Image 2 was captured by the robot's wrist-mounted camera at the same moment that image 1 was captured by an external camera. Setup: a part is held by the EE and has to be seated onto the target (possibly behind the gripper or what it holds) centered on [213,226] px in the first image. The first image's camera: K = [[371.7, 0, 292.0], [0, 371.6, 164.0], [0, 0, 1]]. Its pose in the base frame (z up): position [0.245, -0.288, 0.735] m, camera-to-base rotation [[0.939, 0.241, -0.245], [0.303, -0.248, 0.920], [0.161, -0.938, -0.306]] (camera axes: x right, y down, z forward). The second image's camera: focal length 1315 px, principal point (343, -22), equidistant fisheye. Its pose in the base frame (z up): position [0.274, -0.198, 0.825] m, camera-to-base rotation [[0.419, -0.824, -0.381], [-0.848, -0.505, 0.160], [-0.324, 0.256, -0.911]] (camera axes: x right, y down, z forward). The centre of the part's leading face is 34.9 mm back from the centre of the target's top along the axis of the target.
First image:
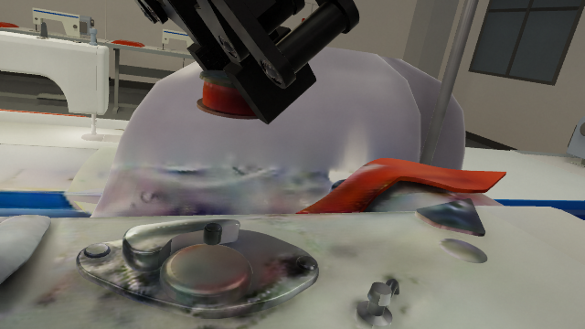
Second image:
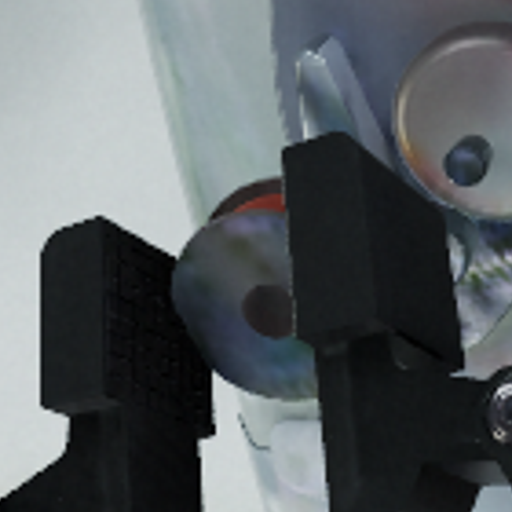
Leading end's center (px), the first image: (233, 108)
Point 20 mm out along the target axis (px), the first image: (219, 164)
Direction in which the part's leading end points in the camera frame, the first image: [-0.15, 0.91, 0.38]
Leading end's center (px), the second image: (300, 269)
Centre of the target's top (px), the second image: (463, 168)
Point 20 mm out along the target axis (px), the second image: (419, 238)
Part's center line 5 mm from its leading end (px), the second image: (286, 293)
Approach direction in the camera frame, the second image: [0.32, -0.26, 0.91]
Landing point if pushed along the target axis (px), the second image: (398, 144)
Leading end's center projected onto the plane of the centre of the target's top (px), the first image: (221, 214)
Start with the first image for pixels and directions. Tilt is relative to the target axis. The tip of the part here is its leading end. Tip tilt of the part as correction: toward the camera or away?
As correction, the tip should be tilted 4° toward the camera.
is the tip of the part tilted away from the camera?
yes
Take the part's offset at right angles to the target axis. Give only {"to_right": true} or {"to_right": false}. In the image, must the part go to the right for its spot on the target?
{"to_right": false}
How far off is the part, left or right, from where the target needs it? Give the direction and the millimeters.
2.1 mm right
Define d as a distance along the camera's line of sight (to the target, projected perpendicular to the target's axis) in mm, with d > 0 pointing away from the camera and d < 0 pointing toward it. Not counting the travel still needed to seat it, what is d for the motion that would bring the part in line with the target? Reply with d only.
-8.4
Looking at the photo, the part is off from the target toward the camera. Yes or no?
No
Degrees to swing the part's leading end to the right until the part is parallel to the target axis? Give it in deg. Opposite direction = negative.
-1
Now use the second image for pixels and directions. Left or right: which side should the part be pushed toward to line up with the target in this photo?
right
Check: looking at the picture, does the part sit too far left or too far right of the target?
Too far left
